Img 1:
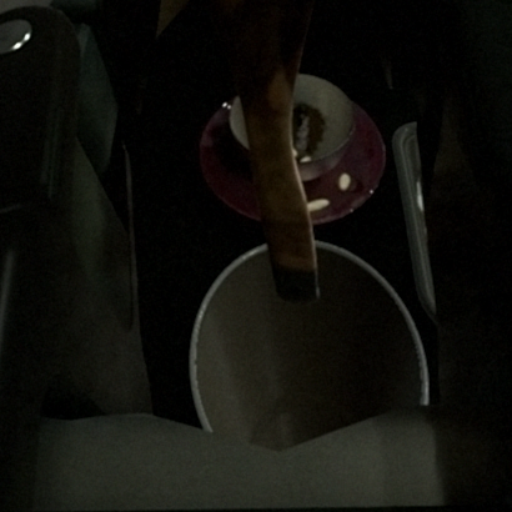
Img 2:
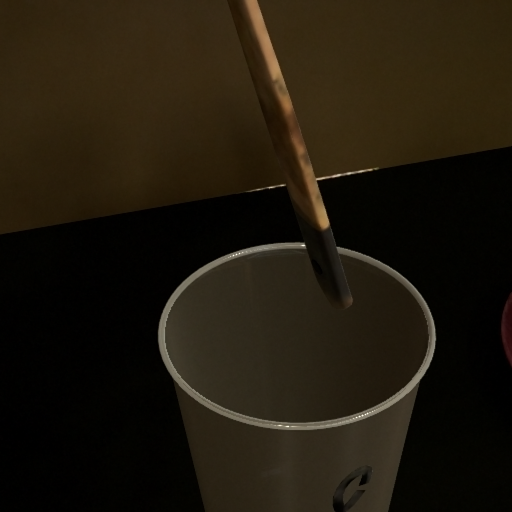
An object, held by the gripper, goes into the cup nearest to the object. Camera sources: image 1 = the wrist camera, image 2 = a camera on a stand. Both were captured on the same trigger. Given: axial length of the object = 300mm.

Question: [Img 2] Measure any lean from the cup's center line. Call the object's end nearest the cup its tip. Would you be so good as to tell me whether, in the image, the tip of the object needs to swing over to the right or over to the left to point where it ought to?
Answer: It needs to swing 13° over to the left.
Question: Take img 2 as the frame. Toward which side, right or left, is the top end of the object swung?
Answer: left
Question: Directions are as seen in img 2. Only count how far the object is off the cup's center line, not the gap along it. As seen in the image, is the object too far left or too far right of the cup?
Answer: Too far right
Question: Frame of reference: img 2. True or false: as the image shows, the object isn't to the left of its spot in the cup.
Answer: True
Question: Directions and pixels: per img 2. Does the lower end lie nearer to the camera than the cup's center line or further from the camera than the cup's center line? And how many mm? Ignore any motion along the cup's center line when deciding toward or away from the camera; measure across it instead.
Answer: 11.5 mm further
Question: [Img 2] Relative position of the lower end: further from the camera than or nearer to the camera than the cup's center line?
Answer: Further
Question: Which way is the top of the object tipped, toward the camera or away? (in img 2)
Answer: toward
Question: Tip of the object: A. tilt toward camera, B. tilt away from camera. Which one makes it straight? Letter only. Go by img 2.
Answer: A
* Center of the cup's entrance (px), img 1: [303, 346]
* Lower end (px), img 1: [300, 298]
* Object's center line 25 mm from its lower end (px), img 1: [298, 279]
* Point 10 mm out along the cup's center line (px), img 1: [302, 332]
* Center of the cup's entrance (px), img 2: [296, 324]
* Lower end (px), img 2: [339, 302]
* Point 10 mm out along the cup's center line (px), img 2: [296, 302]
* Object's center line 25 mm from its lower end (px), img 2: [325, 255]
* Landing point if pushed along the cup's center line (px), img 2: [339, 304]
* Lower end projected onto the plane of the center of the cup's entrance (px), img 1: [300, 299]
